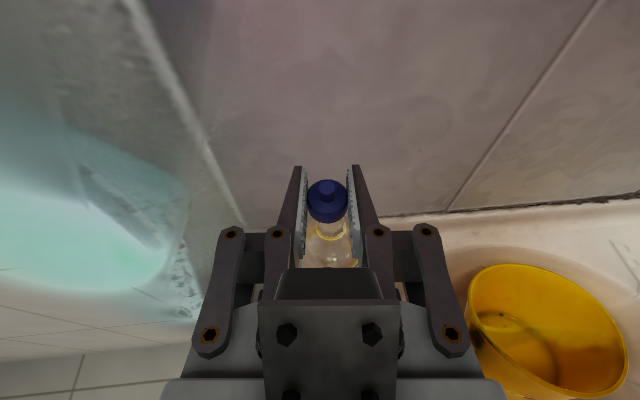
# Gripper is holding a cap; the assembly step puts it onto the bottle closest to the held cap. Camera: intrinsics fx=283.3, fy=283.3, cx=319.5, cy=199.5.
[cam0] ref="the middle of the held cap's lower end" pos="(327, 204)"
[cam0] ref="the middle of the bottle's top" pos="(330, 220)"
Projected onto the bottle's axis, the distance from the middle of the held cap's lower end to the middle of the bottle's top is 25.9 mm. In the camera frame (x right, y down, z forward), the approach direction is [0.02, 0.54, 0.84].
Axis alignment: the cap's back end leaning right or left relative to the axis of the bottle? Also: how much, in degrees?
left, 1°
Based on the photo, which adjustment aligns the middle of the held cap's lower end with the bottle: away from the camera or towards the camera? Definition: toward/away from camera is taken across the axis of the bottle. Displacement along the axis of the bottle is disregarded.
away
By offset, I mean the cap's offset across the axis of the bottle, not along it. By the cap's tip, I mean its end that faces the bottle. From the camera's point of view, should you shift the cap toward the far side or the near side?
The far side
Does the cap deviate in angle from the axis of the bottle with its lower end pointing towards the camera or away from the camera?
away
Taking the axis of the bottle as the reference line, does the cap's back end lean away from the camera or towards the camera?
towards
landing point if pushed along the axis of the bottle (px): (327, 224)
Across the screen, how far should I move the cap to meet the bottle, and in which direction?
2.3 mm to the right
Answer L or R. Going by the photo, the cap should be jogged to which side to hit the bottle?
R
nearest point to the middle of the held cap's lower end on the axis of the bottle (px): (331, 200)
